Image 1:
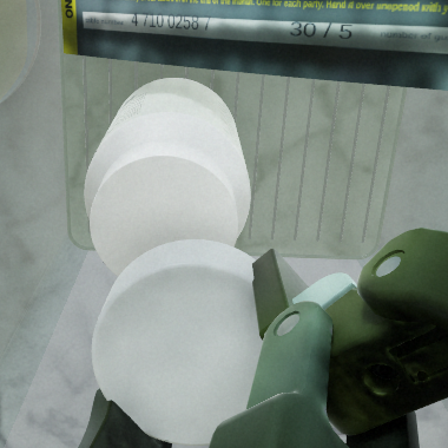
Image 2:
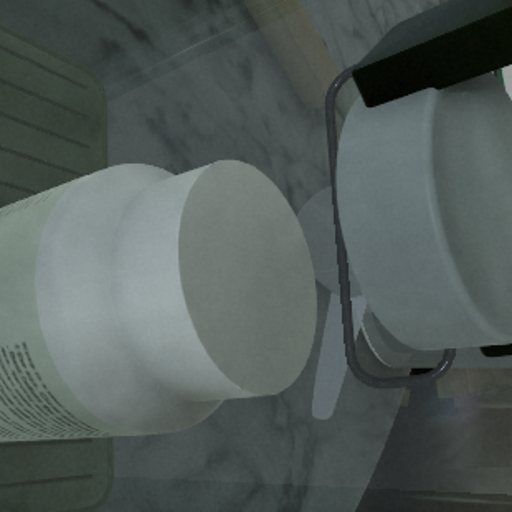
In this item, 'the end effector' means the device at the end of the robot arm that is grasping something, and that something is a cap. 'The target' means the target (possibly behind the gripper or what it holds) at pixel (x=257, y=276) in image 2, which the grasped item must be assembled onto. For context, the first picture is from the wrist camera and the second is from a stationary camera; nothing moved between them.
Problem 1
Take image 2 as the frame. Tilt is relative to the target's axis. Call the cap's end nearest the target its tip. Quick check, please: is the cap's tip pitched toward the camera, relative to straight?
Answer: No
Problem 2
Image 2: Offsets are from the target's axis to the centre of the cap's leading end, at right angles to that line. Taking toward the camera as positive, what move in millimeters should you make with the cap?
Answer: 19.6 mm
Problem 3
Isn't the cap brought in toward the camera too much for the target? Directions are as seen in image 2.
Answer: No
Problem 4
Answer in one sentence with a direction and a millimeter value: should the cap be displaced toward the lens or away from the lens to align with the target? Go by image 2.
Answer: It should be displaced 19.6 mm toward the lens.
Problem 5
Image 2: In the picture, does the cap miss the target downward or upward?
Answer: It misses upward in the picture.
